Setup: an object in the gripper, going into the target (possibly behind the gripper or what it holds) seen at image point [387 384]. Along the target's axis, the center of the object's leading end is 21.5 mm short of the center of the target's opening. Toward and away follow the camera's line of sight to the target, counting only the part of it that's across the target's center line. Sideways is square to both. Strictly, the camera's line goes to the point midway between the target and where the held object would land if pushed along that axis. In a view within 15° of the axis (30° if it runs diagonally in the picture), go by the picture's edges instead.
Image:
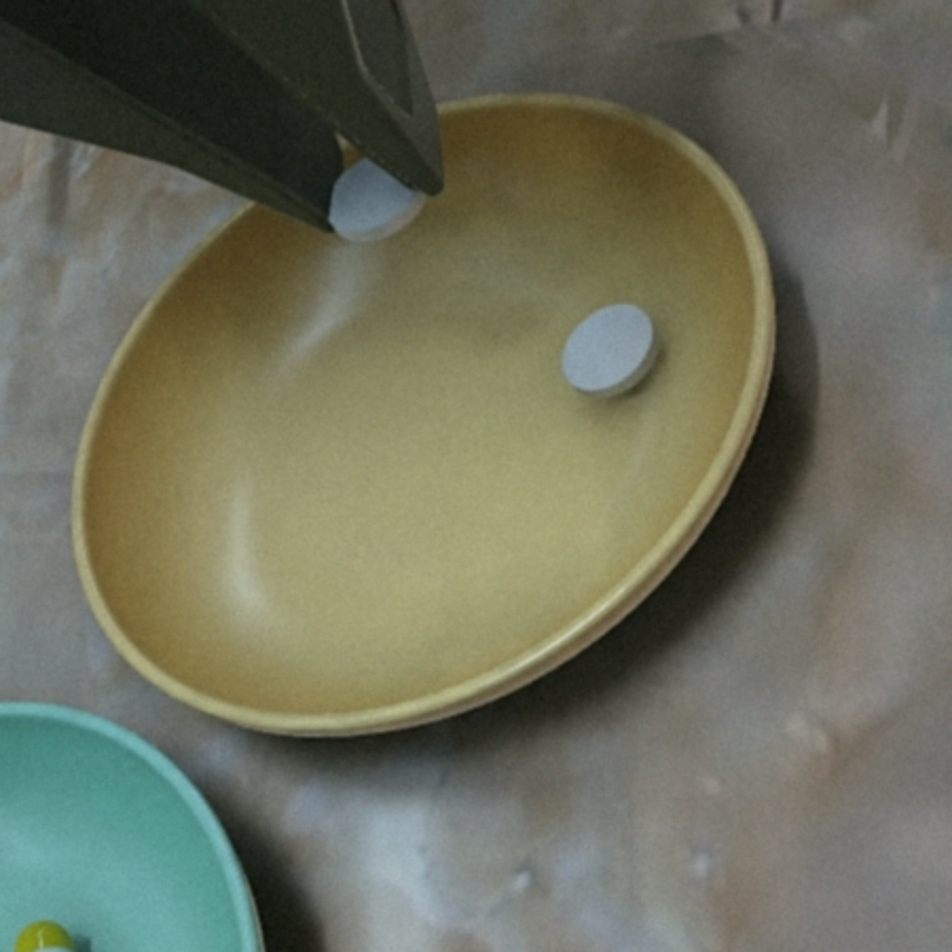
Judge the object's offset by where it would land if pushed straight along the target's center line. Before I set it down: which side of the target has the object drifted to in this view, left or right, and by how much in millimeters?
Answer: Right, 13 millimeters

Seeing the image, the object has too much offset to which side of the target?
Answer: The right

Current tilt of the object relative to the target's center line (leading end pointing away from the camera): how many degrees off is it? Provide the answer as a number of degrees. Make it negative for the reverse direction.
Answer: -1.4

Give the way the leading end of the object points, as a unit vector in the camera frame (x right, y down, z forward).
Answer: [0.50, 0.55, 0.67]

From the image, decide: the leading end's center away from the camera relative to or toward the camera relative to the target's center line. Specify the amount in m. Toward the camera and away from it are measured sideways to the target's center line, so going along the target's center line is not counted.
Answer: away, 0.003 m

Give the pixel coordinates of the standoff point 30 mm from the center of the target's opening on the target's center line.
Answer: [278, 242]

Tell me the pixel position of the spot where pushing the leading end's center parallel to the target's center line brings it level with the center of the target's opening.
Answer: [457, 312]
